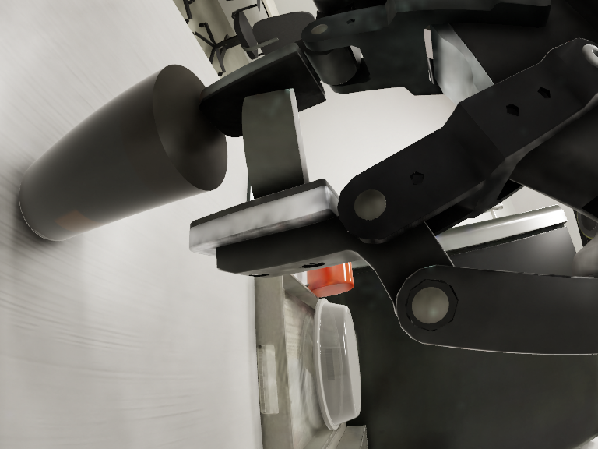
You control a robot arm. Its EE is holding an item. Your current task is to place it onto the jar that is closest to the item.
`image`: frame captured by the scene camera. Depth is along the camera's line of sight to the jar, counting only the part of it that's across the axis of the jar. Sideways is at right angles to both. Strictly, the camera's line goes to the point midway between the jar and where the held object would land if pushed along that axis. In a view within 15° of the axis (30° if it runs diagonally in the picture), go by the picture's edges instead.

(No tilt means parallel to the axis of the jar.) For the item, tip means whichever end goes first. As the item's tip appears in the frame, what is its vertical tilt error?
Tip tilted up
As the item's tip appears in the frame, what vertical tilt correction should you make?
Tip tilted down
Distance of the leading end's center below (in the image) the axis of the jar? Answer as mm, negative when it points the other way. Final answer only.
17.2
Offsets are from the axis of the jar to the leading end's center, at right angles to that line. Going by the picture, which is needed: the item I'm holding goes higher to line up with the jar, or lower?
higher
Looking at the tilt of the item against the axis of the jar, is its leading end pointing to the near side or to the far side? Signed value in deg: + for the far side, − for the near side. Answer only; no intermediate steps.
-8
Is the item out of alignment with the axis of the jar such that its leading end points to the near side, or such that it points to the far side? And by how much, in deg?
Near side, 8°
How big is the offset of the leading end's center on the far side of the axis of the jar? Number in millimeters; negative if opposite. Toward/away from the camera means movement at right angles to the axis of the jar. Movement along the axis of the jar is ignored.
1.9
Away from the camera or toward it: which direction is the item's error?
Away from the camera.
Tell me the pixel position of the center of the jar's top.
[197, 125]
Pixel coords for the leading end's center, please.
[260, 165]
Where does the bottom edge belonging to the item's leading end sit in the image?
[273, 229]
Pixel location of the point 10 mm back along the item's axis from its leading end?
[294, 159]
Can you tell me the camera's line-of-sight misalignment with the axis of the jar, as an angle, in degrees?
63°
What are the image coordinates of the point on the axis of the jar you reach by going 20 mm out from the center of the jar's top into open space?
[258, 103]
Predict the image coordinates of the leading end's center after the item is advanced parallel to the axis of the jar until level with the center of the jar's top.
[216, 177]
